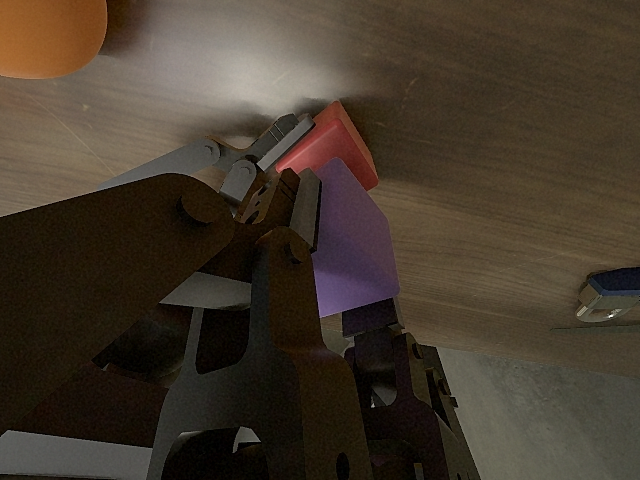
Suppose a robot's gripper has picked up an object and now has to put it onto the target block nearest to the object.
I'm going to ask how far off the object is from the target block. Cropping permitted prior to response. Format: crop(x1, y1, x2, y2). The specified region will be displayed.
crop(260, 0, 570, 310)
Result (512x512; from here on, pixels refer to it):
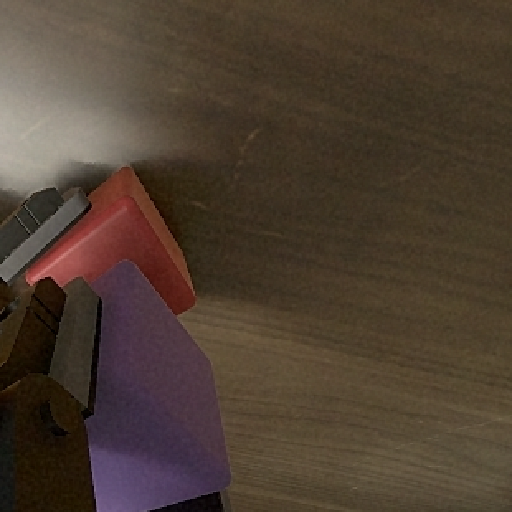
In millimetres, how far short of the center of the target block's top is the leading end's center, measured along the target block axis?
22.3 mm
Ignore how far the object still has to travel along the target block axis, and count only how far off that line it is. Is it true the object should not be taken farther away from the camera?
Yes
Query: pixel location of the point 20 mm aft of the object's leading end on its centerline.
(108, 399)
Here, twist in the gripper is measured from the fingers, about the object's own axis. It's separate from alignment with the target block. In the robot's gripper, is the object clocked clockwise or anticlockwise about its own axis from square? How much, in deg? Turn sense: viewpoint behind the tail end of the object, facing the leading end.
Anticlockwise, 1°
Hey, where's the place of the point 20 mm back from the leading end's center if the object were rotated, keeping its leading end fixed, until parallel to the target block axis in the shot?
(112, 396)
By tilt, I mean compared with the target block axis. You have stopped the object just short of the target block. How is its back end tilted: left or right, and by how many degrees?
Left, 3°
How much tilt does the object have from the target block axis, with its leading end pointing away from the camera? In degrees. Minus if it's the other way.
-4
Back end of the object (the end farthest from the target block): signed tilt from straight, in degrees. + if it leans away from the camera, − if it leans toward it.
4°
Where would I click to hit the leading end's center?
(113, 349)
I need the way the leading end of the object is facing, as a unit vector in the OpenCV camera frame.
[0.09, -0.71, 0.69]
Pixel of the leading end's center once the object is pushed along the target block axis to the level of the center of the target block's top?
(115, 310)
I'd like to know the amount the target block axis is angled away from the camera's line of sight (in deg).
27°
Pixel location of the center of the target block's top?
(112, 292)
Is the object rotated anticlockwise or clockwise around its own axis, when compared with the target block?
Anticlockwise
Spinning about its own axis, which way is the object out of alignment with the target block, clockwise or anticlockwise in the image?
It's out anticlockwise.
